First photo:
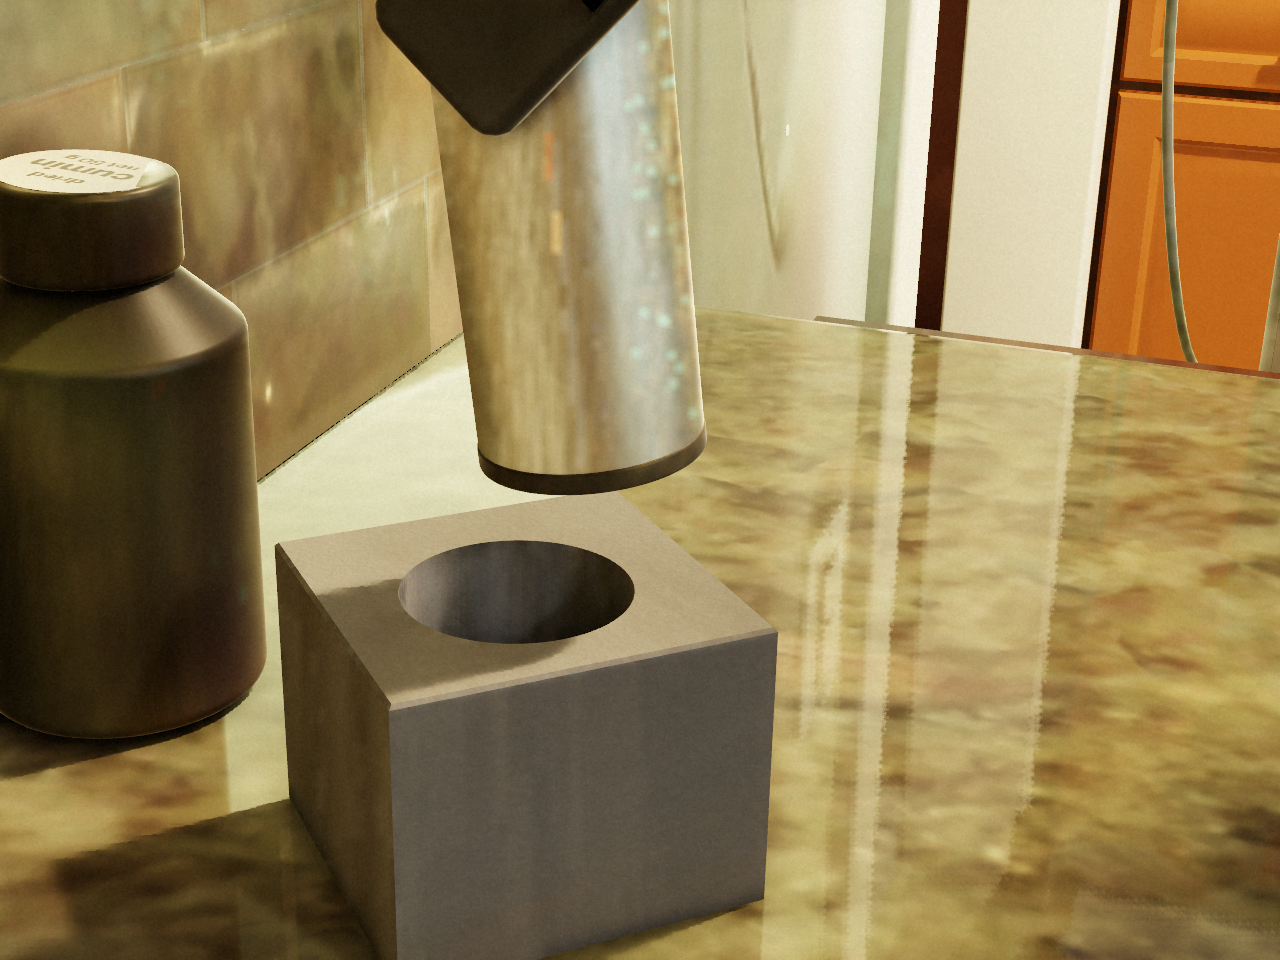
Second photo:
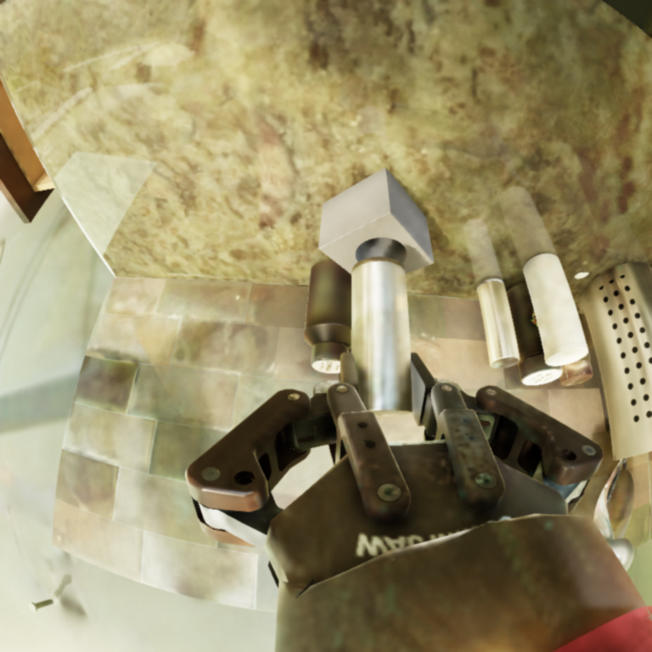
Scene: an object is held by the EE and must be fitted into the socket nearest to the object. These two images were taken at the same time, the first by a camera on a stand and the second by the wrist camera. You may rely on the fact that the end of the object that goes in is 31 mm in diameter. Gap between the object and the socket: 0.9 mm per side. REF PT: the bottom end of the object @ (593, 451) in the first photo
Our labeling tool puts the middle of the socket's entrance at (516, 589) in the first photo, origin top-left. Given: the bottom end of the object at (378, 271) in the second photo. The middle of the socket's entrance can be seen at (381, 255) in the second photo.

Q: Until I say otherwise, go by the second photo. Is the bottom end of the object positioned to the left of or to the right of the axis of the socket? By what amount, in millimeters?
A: Left, 2.1 mm
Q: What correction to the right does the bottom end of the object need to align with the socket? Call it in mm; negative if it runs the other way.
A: 2.1
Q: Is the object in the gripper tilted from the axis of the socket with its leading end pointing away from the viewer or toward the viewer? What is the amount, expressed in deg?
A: Toward, 7 degrees
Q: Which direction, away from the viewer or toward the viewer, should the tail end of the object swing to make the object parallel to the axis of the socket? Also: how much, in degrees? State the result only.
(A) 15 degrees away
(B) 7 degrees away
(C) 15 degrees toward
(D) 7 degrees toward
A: D
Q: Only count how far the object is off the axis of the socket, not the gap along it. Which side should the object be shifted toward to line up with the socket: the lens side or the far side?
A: the far side
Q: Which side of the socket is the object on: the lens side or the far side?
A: the lens side
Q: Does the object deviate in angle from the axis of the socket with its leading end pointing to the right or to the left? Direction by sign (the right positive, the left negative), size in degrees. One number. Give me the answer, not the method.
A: -1
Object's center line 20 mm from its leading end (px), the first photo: (577, 310)
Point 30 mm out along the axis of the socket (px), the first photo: (515, 386)
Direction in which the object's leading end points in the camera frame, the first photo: [0.10, 0.92, 0.38]
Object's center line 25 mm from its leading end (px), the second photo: (379, 311)
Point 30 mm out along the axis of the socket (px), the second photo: (382, 294)
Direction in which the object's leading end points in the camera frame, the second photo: [0.03, -0.93, 0.36]
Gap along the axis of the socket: 20.5 mm
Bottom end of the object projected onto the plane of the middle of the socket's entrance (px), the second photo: (377, 244)
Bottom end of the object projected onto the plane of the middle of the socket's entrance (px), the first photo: (591, 587)
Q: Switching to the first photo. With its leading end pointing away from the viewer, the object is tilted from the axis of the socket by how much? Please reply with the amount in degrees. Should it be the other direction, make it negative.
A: -1
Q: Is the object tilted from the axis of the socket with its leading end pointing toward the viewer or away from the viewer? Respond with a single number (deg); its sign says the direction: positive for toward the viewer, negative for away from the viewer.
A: 1
